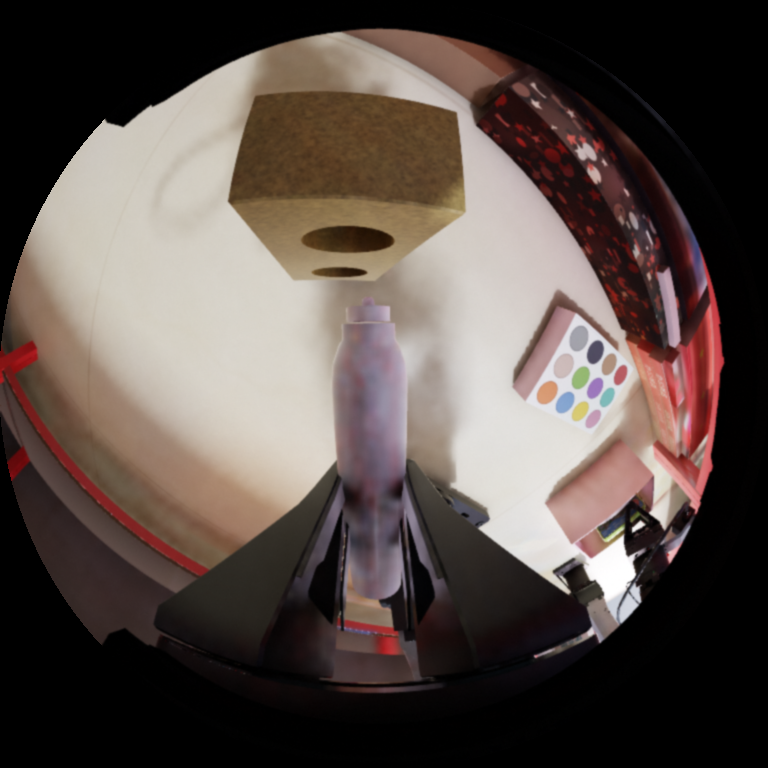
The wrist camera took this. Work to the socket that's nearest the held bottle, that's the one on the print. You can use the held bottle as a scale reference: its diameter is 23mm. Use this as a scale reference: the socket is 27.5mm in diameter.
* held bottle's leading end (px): [368, 296]
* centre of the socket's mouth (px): [347, 241]
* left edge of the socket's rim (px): [301, 242]
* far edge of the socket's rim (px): [349, 252]
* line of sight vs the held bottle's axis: 84°
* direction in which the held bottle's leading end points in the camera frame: [-0.01, -0.98, -0.22]
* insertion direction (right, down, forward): [0.02, -0.97, -0.23]
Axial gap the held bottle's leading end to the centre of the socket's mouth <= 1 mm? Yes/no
no
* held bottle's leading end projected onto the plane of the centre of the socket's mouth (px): [369, 241]
